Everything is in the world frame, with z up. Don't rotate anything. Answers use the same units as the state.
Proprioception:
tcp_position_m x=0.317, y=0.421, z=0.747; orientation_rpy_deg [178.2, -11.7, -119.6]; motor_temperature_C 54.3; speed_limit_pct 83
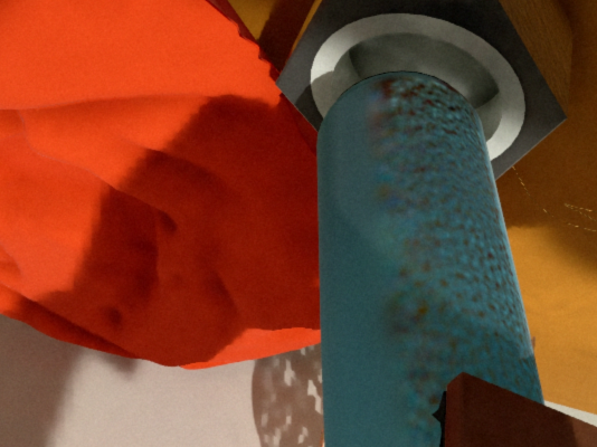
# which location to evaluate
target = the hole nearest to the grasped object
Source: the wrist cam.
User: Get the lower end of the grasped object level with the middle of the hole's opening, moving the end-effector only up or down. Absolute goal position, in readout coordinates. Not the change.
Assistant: x=0.317, y=0.421, z=0.737
